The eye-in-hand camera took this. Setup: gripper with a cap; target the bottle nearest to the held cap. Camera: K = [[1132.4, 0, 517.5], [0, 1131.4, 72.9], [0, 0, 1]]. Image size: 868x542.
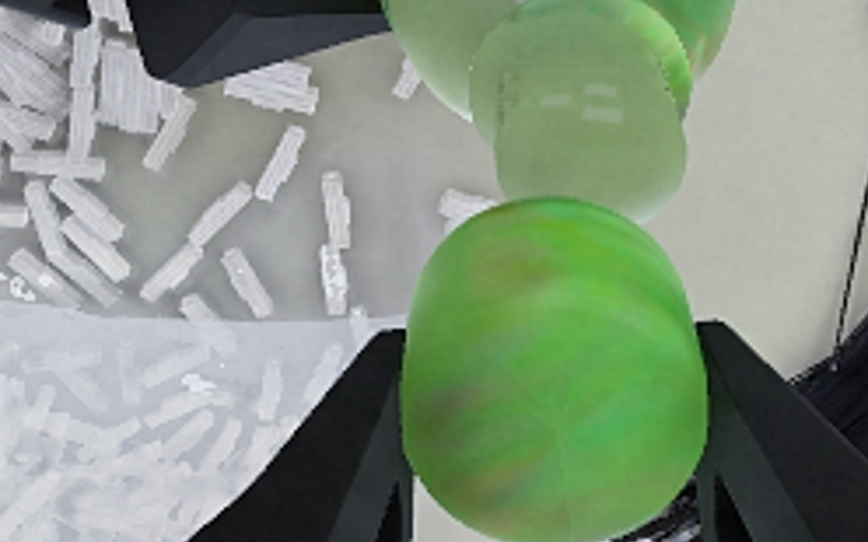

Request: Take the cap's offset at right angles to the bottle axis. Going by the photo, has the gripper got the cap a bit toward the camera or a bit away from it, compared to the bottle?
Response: A bit away from the camera, 3 mm.
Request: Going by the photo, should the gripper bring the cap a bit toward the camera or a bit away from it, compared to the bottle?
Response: A bit toward the camera, 3 mm.
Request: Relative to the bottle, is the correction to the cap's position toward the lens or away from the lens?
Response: Toward the lens
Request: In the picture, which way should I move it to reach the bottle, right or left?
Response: right
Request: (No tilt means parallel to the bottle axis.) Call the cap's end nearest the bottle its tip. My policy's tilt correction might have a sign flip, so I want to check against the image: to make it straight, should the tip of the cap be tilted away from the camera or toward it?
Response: The tip should be tilted toward the camera.
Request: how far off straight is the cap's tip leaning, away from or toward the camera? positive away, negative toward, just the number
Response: +13°
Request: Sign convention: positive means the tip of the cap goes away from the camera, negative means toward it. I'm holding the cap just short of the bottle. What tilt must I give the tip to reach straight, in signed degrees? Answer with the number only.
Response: -13
